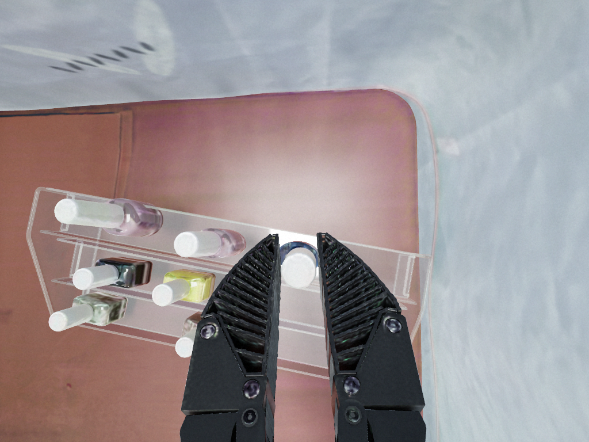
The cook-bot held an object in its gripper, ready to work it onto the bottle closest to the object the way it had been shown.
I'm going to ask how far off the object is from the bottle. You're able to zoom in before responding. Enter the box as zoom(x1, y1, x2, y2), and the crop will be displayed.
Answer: zoom(250, 220, 350, 320)
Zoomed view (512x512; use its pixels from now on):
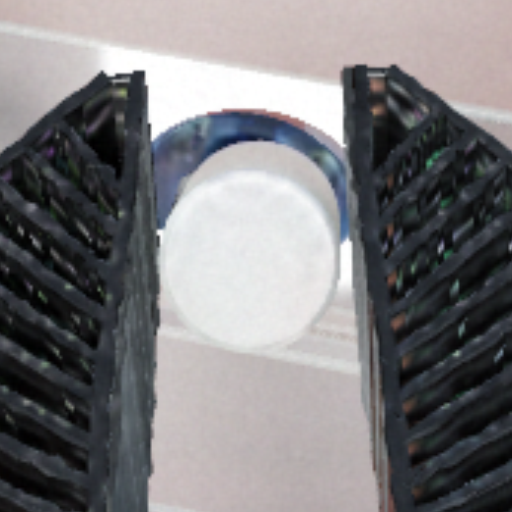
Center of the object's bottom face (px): (258, 221)
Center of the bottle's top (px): (226, 216)
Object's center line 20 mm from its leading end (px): (255, 236)
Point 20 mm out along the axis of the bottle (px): (212, 231)
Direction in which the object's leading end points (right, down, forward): [0.04, 0.06, 1.00]
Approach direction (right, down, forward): [0.06, 0.06, 1.00]
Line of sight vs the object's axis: 4°
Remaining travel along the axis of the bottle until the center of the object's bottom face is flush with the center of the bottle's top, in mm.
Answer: Unclear when looking along the axis: roughly 0 to 16 mm. A side view would settle it.
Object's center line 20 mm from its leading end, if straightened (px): (249, 237)
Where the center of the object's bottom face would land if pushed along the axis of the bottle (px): (260, 217)
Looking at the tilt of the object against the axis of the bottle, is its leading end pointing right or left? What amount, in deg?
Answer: Left, 2°
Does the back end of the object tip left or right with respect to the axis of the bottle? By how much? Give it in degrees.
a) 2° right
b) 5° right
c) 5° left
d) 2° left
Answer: a
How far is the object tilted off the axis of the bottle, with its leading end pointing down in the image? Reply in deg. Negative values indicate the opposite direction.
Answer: 0
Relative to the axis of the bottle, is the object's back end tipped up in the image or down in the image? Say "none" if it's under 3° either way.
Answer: none
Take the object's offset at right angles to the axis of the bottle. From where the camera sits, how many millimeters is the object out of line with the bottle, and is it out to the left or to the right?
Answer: 3.9 mm, to the right
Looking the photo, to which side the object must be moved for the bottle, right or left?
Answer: Left
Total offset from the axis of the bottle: 3.9 mm
